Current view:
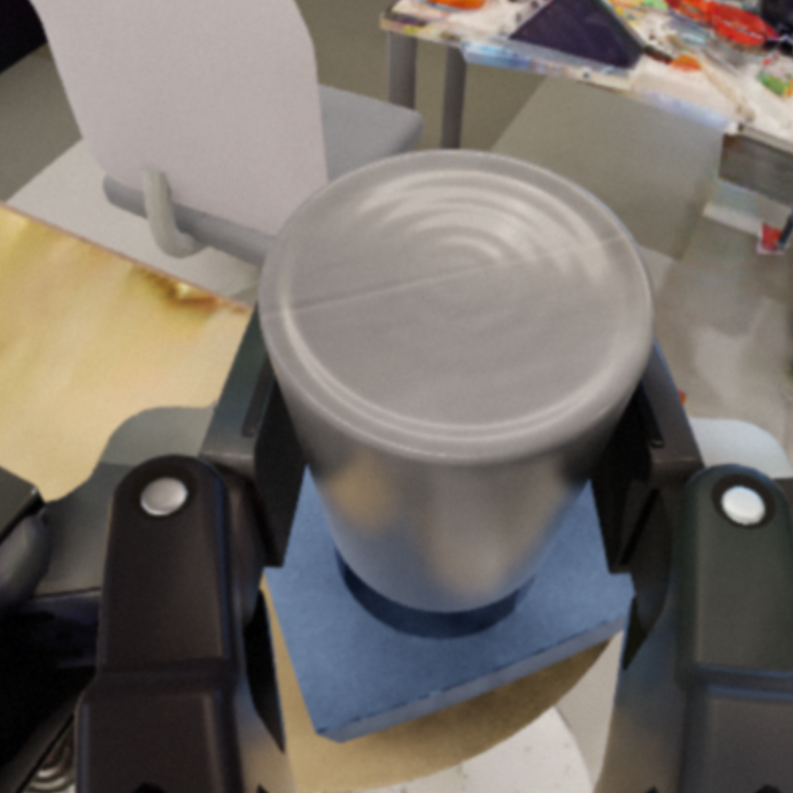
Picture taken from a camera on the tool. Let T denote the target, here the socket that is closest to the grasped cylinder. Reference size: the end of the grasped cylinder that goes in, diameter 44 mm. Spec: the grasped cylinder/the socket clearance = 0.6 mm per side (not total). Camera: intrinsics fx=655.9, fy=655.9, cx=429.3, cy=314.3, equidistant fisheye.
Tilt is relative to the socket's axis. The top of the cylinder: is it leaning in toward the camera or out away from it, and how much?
In toward the camera, 2 degrees

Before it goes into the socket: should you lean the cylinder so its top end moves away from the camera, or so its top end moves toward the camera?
away
